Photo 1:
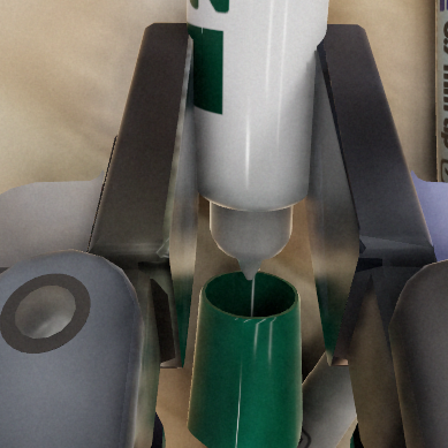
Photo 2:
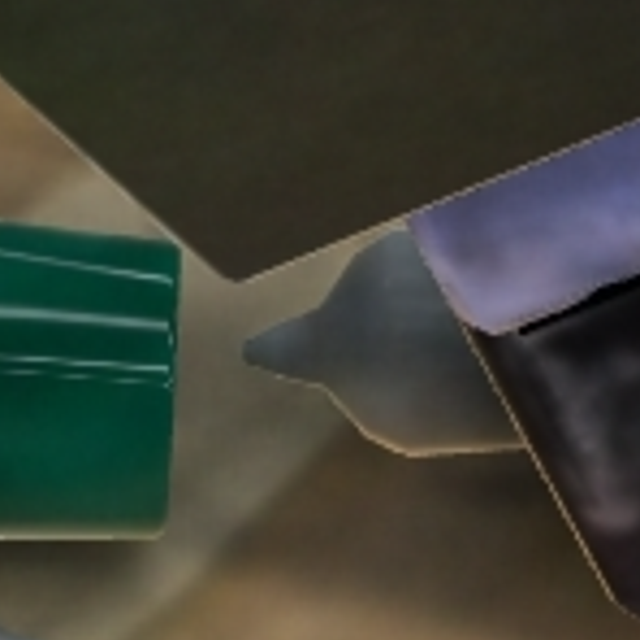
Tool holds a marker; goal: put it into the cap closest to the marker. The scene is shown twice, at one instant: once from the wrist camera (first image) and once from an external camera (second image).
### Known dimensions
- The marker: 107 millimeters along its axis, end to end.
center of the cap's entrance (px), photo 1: (250,293)
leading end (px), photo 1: (249,277)
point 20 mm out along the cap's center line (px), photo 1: (256,168)
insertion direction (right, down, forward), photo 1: [-0.04, 0.98, 0.19]
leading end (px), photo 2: (243,353)
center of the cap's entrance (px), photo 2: (171,389)
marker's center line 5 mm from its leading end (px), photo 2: (339,346)
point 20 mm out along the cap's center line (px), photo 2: (551,407)
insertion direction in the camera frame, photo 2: [-1.00, -0.05, 0.00]
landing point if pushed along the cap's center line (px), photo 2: (173,350)
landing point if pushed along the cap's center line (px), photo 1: (248,300)
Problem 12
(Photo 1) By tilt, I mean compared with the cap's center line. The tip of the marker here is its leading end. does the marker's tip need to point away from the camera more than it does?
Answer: no
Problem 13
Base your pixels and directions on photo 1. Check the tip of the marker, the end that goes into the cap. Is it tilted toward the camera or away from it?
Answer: Away from it
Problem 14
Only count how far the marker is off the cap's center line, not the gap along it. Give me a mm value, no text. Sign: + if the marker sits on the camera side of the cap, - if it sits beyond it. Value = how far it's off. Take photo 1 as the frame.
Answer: 2.3
